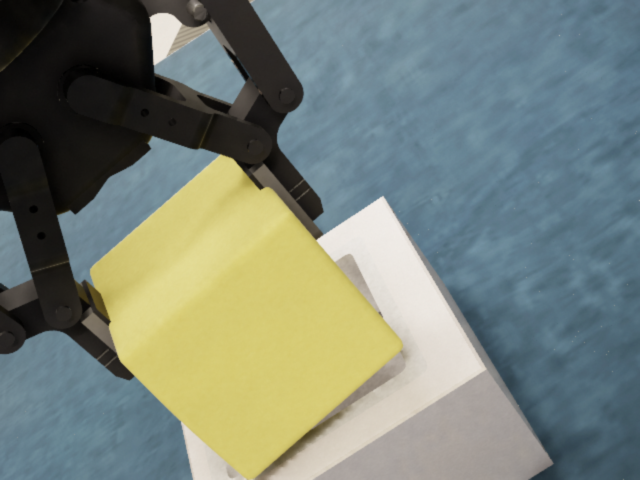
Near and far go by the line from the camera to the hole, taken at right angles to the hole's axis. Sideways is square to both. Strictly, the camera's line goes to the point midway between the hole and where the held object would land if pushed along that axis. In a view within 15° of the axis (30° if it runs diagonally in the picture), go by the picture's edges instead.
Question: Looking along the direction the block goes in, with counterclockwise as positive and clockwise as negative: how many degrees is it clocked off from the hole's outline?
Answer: 10°

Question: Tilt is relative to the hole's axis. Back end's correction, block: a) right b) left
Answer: a

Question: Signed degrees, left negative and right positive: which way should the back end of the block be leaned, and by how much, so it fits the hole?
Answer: +2°

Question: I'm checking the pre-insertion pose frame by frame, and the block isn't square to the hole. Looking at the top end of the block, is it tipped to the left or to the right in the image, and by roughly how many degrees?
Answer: To the left, about 2°

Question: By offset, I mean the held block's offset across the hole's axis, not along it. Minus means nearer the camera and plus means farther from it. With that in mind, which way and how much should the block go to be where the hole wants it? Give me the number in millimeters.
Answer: +11.4 mm

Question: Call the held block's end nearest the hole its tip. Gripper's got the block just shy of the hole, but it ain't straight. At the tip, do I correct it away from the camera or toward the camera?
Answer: Away
